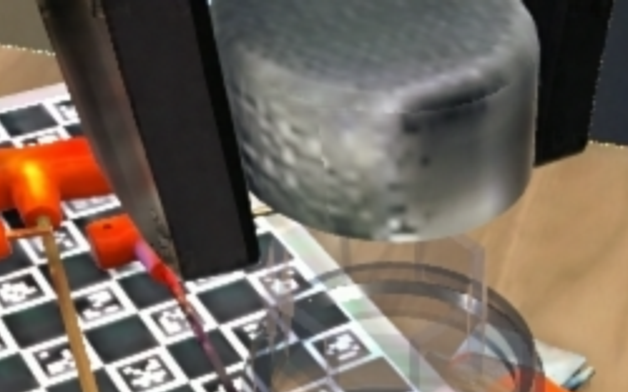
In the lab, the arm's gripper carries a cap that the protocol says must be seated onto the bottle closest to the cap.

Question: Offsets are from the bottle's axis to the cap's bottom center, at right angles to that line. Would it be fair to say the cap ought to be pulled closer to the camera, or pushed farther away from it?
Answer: pulled
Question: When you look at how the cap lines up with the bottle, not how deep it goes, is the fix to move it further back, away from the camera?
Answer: No
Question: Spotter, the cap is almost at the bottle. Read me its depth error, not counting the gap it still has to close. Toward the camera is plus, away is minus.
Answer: -3.5 mm
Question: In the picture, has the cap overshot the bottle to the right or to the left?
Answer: It has overshot to the right.
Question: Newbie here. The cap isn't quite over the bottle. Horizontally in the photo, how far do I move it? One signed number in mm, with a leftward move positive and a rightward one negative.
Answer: +0.9 mm
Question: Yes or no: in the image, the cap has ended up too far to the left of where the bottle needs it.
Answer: No
